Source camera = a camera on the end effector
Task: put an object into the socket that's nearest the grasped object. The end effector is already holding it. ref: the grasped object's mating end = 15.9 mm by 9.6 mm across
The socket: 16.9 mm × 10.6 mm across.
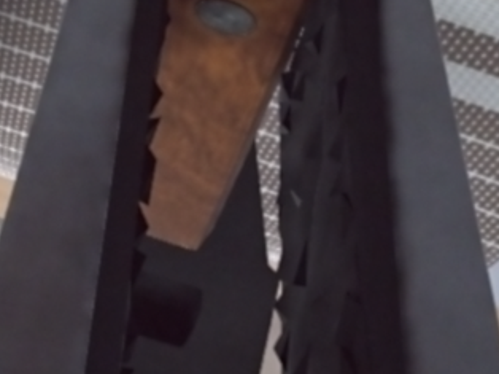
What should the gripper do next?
Tilt the object's back end 3° away from the camera, pivoting on its leading end. Twist it 3° counterclockwise, as seen from its back end. Move the object 3 mm right and 1 mm toward the camera. Then push it straight in.
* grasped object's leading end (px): (161, 207)
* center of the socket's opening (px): (148, 305)
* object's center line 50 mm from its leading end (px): (223, 30)
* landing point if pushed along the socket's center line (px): (133, 295)
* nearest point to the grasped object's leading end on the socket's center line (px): (178, 218)
